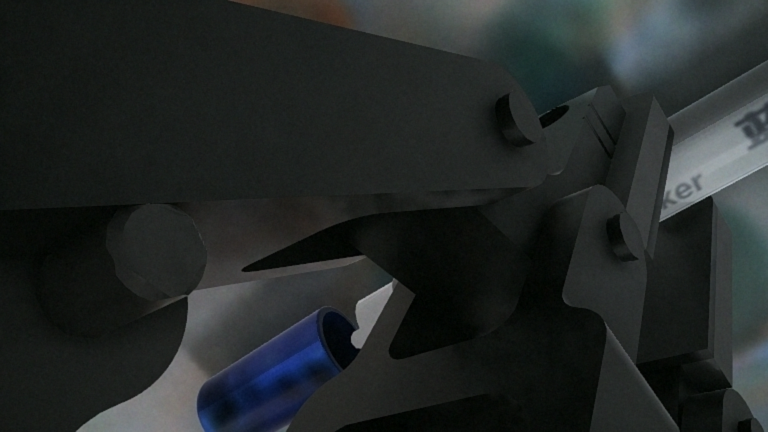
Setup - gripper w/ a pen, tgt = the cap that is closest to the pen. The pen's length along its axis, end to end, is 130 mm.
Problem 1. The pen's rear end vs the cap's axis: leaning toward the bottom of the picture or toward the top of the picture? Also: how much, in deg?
1° down
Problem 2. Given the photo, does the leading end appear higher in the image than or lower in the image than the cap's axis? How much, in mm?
0 mm
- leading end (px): (352, 343)
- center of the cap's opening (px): (346, 344)
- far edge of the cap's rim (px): (359, 336)
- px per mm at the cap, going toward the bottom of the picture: 5.5
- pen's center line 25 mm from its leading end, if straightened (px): (466, 278)
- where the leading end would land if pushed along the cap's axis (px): (348, 346)
